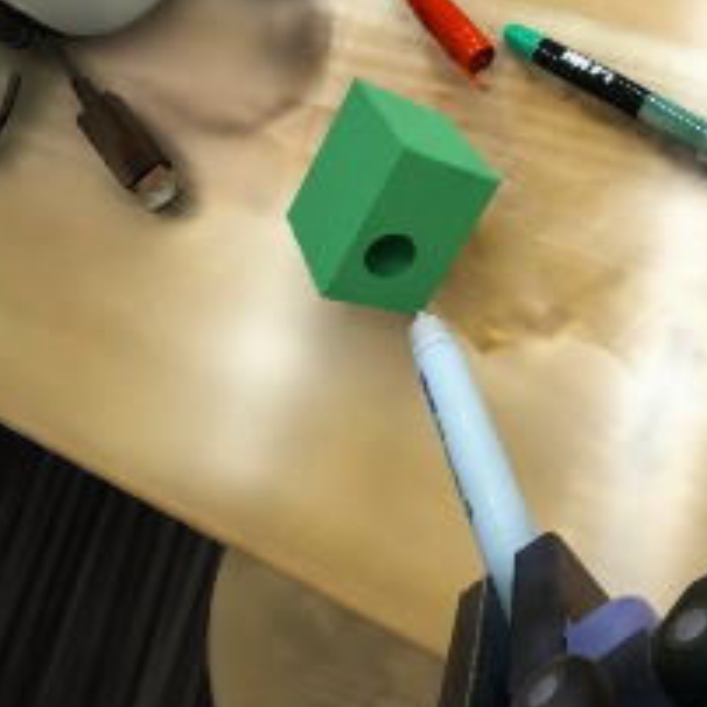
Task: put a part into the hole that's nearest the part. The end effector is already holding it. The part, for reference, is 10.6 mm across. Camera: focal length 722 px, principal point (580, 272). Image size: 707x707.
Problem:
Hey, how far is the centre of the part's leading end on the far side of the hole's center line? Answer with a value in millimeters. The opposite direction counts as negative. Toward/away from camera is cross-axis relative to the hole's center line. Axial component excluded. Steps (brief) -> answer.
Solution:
Leading end at (419, 311), hole at (390, 256)
Gap along the axis ≈ 21.0 mm
Pushed straight in, it lands at (392, 262)
Its miss has a component of 6.3 px to the far side
Scale that way ≈ 3.0 px/mm
Offset = 6.3 / 3.0 = 2.1 mm
=> 2.1

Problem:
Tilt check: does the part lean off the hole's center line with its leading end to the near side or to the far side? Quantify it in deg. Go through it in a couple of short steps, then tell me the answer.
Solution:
Leading end at (419, 311)
50 mm back along its center line: (480, 470)
If it were straight, that would be at (507, 467)
The difference has a component of 10.0 px to the near side
At about 2.81 px/mm, that's 10.0 / 2.81 = 3.6 mm
Its rear end leans asin(3.6 / 50) = 4° that way, so its leading end points to the far side
=> 4 degrees to the far side

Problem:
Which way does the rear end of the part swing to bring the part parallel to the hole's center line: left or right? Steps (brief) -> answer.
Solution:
Leading end at (419, 311)
50 mm back along its center line: (480, 470)
If it were straight, that would be at (507, 467)
The difference has a component of 24.3 px left
At about 5.32 px/mm, that's 24.3 / 5.32 = 4.6 mm
Its rear end leans asin(4.6 / 50) = 5° that way, so its leading end points right
=> right

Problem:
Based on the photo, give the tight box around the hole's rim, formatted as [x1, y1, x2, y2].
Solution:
[364, 234, 415, 277]

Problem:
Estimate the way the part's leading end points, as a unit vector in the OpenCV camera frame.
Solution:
[-0.39, -0.57, 0.72]

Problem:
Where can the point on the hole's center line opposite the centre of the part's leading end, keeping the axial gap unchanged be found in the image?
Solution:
(418, 305)
